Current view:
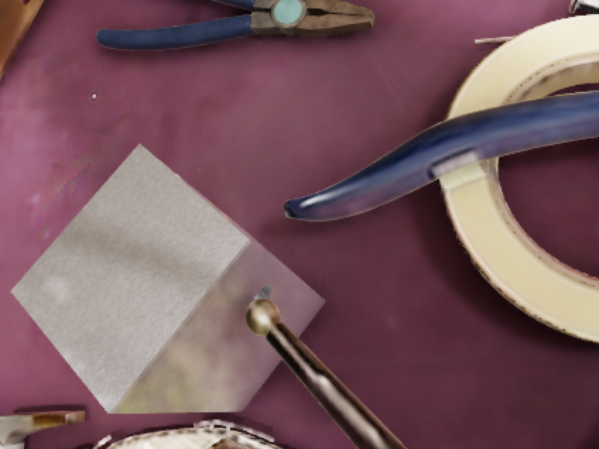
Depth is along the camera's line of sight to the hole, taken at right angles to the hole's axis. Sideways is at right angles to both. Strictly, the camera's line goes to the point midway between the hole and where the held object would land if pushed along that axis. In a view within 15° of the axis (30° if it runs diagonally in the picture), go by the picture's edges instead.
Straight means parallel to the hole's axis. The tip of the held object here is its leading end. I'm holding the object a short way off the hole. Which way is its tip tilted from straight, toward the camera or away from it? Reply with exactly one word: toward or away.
away
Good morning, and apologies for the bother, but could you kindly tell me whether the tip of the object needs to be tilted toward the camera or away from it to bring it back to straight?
Toward
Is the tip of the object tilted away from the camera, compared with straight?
Yes
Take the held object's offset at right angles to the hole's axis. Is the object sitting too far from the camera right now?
No
